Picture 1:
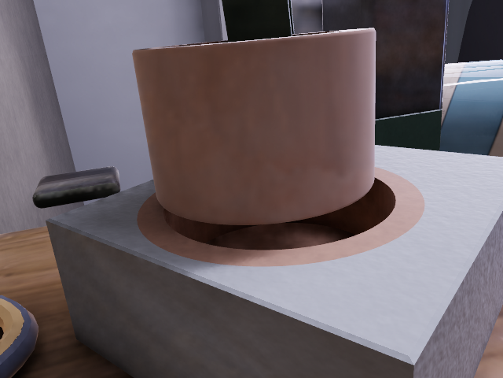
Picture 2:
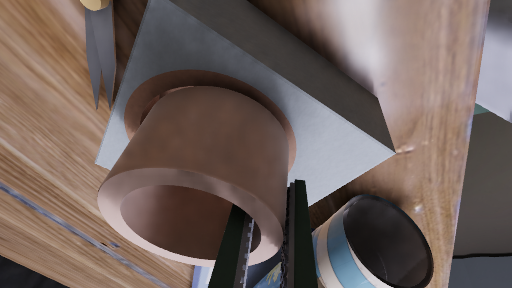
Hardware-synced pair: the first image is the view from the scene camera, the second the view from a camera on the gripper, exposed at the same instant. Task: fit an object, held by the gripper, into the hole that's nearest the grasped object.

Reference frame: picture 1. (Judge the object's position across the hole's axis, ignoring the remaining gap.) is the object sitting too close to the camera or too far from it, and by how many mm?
too far from the camera, 6.2 mm

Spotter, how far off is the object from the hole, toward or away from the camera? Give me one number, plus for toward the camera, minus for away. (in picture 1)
-6.2 mm

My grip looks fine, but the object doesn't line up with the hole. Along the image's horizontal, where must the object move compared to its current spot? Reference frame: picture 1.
To the right of it.

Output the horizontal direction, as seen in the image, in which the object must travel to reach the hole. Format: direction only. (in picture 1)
right

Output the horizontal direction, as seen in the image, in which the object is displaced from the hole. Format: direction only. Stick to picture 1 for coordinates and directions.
left
